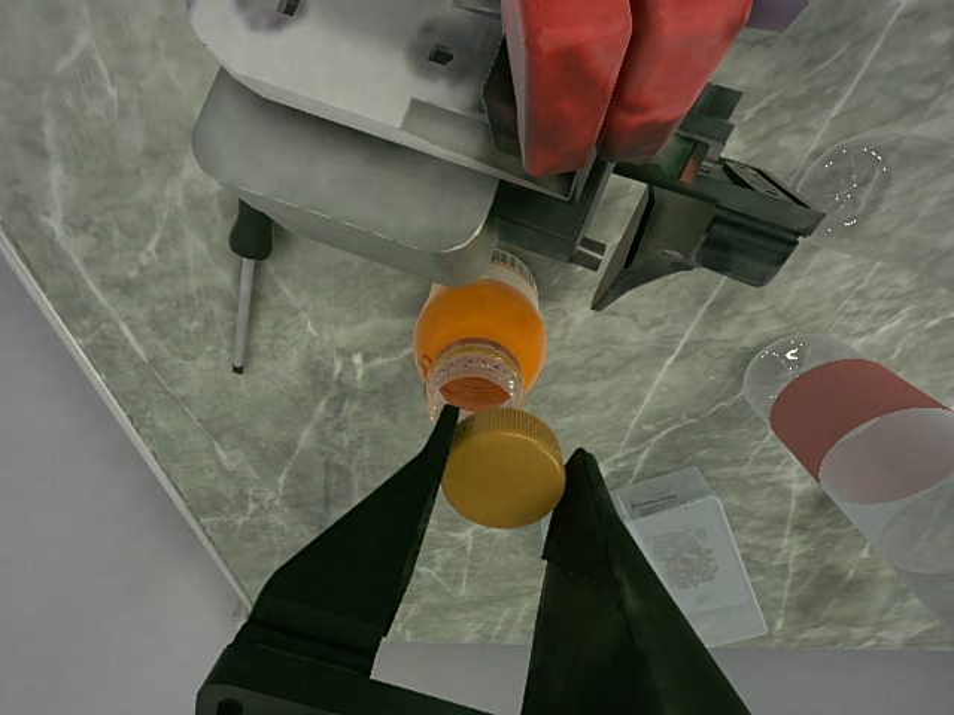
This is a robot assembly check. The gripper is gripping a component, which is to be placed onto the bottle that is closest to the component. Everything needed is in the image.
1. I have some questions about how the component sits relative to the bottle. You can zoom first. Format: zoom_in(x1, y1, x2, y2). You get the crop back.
zoom_in(350, 300, 640, 590)
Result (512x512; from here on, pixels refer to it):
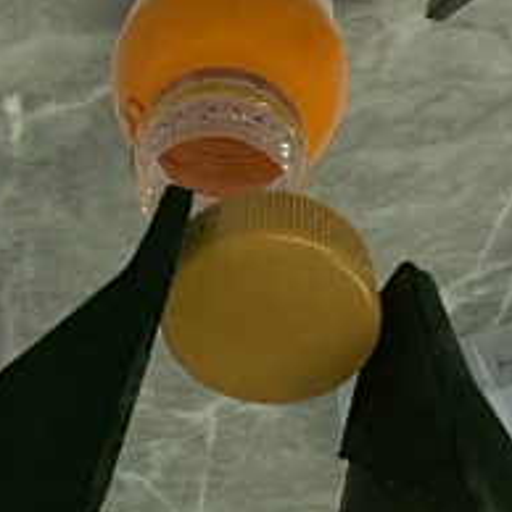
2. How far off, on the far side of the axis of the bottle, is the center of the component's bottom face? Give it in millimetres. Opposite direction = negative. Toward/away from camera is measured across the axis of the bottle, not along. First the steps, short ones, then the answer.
Leading end at (269, 280), bottle at (216, 197)
Gap along the axis ≈ 18.2 mm
Pushed straight on, it lands at (269, 219)
Its miss has a component of 18.6 px further from the camera
Scale that way ≈ 3.66 px/mm
Offset = 18.6 / 3.66 = 5.1 mm
=> +5.1
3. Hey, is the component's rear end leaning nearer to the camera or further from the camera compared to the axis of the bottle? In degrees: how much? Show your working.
If it were straight, the component would be seen about 44° from end-on
It's seen about 38° from end-on
Its rear end leans 44 - 38 = 6° nearer to the camera, so its leading end points further from the camera
=> 6° nearer
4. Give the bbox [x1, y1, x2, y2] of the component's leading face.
[166, 190, 375, 360]
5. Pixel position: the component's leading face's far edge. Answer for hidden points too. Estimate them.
(263, 359)
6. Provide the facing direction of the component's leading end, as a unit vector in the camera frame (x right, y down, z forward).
[0.07, -0.40, 0.91]
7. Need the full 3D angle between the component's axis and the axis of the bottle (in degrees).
7
